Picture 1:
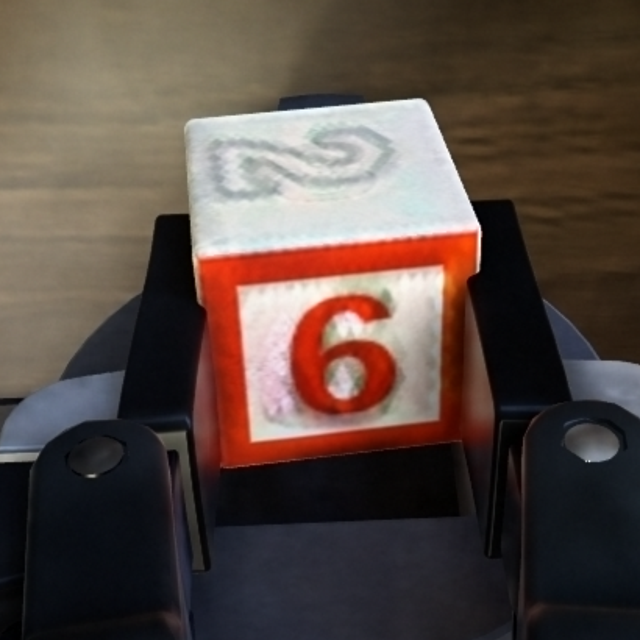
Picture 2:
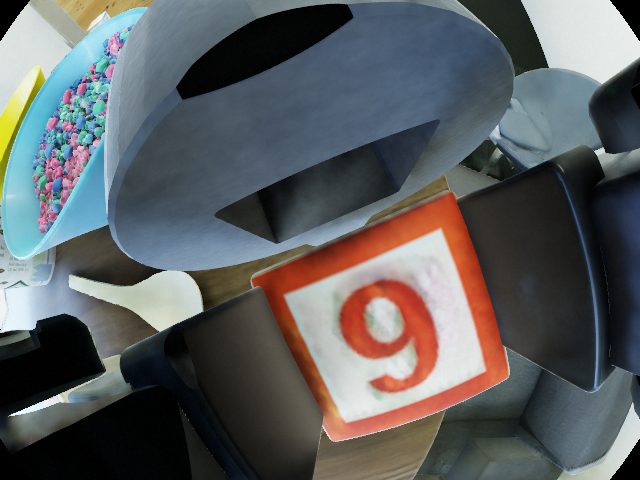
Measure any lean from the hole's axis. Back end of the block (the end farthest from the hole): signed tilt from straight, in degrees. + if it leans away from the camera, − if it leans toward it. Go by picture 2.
6°
